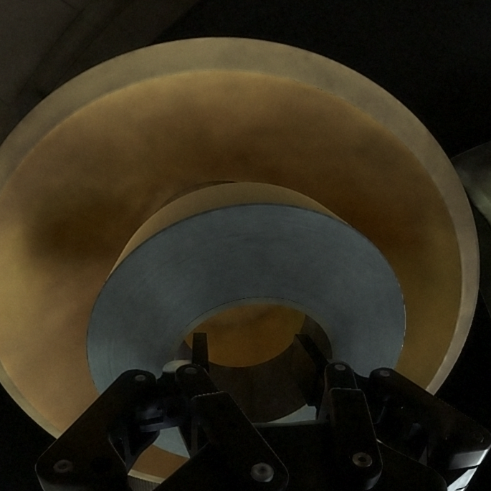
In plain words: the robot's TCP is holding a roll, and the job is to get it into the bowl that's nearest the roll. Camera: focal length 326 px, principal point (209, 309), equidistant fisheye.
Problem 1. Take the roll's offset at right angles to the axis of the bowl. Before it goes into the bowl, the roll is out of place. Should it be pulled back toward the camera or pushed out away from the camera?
Pushed out
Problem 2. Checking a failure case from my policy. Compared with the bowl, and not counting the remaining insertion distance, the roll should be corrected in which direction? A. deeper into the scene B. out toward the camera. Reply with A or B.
A
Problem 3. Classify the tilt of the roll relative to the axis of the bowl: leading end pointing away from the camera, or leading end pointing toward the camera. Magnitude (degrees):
1 degree away
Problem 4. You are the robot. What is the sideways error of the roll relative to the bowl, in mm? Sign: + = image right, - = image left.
+12 mm
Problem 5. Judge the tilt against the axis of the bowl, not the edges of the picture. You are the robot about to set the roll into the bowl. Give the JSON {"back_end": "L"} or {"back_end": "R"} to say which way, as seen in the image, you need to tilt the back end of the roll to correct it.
{"back_end": "L"}
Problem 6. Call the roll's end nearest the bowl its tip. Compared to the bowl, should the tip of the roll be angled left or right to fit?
Right.
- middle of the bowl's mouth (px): (223, 326)
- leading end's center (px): (242, 318)
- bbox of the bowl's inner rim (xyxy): [39, 110, 413, 442]
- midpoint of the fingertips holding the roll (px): (248, 347)
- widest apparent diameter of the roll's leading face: 258 px
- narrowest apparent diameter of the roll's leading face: 223 px
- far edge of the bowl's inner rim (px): (221, 442)
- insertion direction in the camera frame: [0.08, -0.53, 0.85]
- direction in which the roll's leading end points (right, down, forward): [-0.03, -0.52, 0.86]
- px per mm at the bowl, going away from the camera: 1.3
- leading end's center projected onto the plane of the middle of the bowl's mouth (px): (242, 306)
